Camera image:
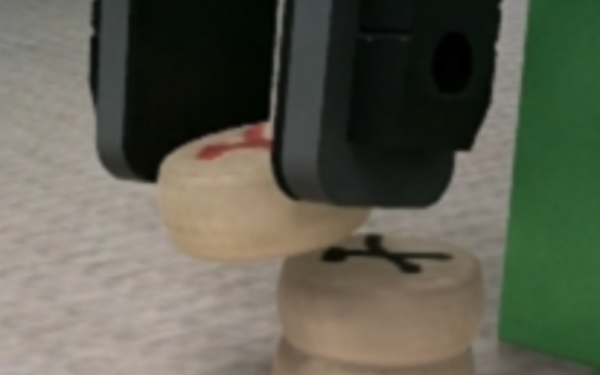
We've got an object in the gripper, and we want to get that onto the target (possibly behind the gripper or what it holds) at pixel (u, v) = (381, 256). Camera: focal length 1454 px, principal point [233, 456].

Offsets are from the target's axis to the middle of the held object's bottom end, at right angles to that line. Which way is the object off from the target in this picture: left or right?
left

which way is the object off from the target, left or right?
left

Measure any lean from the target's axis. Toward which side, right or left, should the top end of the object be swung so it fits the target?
right

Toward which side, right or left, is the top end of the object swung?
left

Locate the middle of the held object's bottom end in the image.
[272, 230]

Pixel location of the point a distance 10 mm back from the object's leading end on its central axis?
[259, 146]

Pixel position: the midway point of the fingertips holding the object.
[272, 126]

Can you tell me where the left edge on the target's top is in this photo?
[281, 255]

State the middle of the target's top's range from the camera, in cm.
17.4 cm

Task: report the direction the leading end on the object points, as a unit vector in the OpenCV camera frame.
[0.16, 0.89, 0.43]

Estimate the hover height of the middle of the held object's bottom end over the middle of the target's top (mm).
4 mm

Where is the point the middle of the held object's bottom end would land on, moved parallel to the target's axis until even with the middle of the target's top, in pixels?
[272, 261]

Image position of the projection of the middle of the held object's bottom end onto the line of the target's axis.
[382, 225]

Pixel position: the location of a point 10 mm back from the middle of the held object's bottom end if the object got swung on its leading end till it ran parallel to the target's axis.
[272, 144]

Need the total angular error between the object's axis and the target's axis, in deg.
9 degrees
